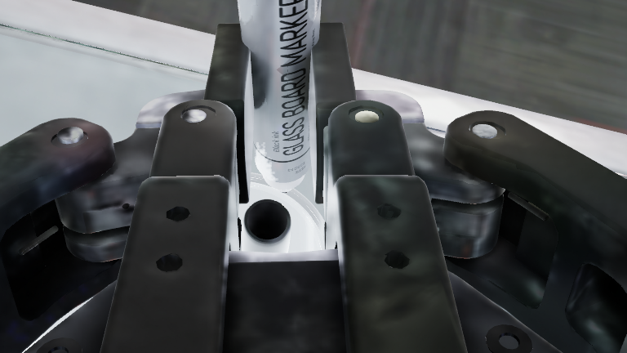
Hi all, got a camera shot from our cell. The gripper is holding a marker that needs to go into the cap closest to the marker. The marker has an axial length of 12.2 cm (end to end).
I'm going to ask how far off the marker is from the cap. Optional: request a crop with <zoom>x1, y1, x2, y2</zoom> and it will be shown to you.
<zoom>200, 100, 340, 240</zoom>
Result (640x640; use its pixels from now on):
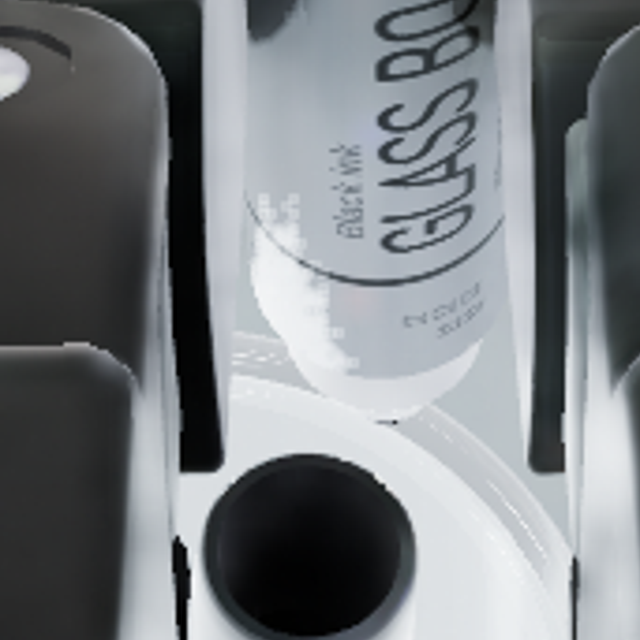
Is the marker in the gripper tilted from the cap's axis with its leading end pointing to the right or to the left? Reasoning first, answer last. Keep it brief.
Leading end at [386, 414]
50 mm back along its center line: [376, 50]
If it were straight, that would be at [444, 54]
The difference has a component of 67.1 px to the left
At about 19.07 px/mm, that's 67.1 / 19.07 = 3.5 mm
Its back end leans asin(3.5 / 50) = 4° that way, so its leading end points to the right
So: Right
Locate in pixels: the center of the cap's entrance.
[308, 550]
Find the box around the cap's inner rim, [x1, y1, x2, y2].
[217, 466, 400, 637]
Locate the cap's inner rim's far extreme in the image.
[320, 466]
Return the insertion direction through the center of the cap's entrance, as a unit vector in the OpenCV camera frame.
[-0.10, 0.40, 0.91]
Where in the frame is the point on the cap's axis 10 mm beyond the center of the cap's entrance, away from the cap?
[314, 502]
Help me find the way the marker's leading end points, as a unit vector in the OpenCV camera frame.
[-0.03, 0.40, 0.92]
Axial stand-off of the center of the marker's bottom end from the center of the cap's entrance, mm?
27.6 mm
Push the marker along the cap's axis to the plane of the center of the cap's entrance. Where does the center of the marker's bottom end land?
[363, 556]
